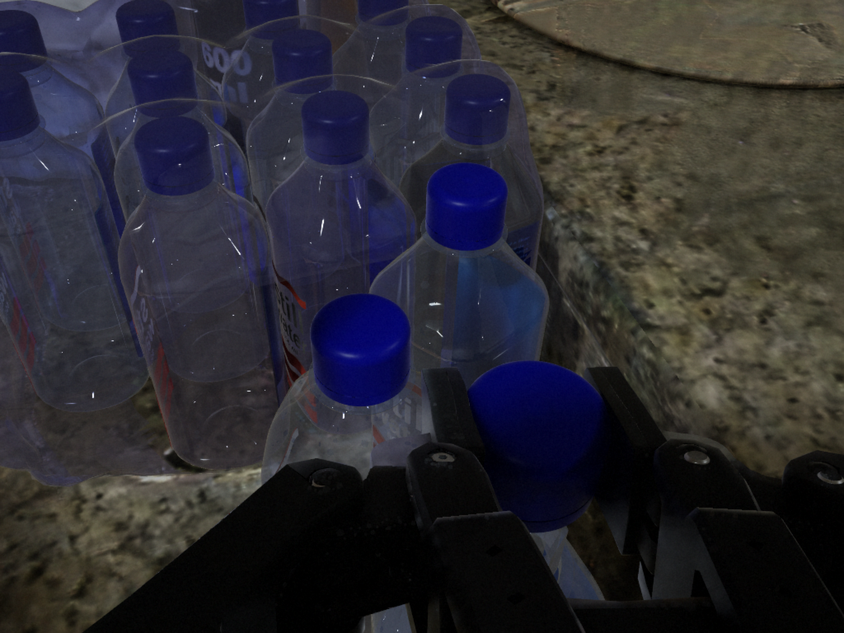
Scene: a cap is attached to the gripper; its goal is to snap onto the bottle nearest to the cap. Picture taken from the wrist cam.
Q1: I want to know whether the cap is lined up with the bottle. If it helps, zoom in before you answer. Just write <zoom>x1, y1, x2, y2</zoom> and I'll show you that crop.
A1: <zoom>350, 303, 680, 633</zoom>
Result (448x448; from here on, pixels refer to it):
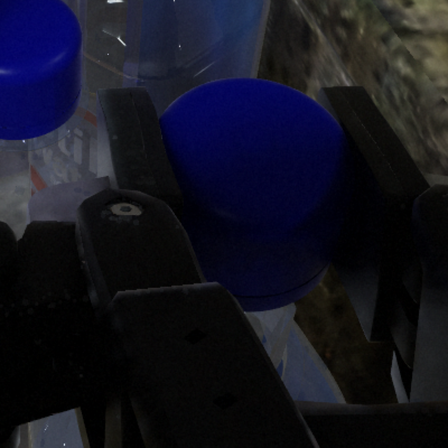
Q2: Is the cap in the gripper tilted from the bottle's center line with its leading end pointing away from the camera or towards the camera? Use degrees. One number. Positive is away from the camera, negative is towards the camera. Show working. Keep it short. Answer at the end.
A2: Leading end at (237, 229)
20 mm back along its center line: (254, 143)
If it were straight, that would be at (254, 143)
The difference has a component of 0.2 px towards the camera
At about 5.36 px/mm, that's 0.2 / 5.36 = 0.0 mm
Its tail end leans asin(0.0 / 20) = 0° that way
Answer: 0
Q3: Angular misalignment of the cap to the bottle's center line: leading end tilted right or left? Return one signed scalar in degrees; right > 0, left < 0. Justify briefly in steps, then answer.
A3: Leading end at (237, 229)
20 mm back along its center line: (254, 143)
If it were straight, that would be at (254, 143)
The difference has a component of 0.7 px right
At about 7.23 px/mm, that's 0.7 / 7.23 = 0.1 mm
Its tail end leans asin(0.1 / 20) = 0° that way
Answer: 0
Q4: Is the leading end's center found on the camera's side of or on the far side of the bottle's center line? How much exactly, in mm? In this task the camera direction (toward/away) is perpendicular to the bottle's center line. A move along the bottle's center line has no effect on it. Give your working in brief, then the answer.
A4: Leading end at (237, 229), bottle at (224, 295)
Gap along the axis ≈ 23.2 mm
Pushed straight on, it lands at (221, 311)
Its miss has a component of 16.7 px towards the camera
Scale that way ≈ 5.1 px/mm
Offset = 16.7 / 5.1 = 3.3 mm
Answer: Camera's side, 3.3 mm
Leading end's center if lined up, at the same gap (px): (241, 212)
